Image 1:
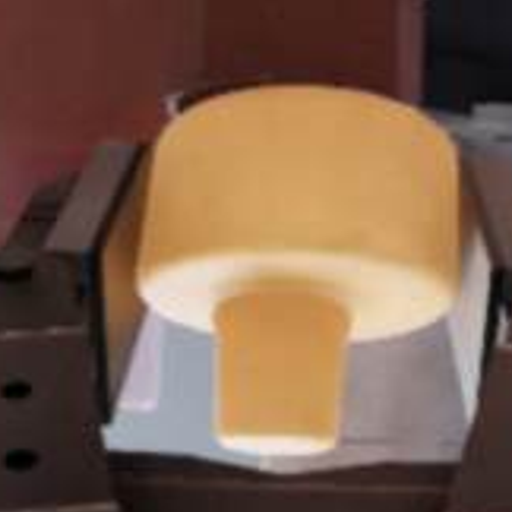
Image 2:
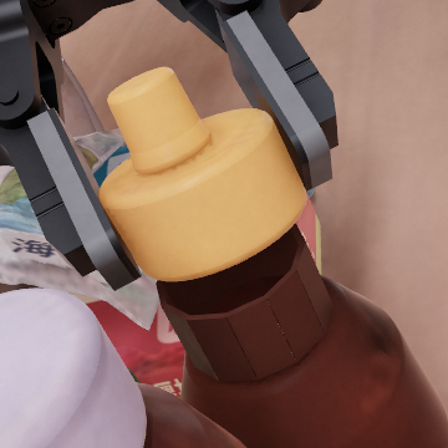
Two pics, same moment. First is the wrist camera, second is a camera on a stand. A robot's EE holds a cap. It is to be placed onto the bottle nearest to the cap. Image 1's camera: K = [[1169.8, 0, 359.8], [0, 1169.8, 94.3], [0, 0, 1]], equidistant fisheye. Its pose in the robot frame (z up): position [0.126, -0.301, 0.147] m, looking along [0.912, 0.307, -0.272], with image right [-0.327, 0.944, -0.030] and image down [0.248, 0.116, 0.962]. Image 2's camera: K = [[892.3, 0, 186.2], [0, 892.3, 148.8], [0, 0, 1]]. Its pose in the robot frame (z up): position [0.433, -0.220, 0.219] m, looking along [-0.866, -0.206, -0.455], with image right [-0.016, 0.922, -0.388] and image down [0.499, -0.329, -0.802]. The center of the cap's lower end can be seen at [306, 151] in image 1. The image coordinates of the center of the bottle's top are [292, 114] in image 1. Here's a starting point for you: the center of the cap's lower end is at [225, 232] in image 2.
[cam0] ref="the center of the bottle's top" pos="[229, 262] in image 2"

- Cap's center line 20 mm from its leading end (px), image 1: [302, 294]
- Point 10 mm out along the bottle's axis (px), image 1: [288, 185]
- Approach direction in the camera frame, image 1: [0.03, -0.96, 0.27]
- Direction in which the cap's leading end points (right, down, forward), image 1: [0.01, -0.89, 0.46]
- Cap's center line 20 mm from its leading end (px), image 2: [186, 154]
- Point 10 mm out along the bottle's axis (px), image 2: [212, 228]
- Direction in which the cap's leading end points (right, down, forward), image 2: [0.42, 0.87, 0.26]
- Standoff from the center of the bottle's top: 6 mm
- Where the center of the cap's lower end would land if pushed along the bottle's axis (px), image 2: [234, 252]
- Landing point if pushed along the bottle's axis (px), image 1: [308, 109]

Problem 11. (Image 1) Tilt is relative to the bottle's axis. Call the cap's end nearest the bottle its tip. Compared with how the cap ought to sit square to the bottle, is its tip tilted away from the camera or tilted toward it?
Away from the camera

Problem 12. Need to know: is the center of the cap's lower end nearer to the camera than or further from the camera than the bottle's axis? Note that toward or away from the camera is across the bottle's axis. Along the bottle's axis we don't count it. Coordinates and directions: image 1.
Nearer
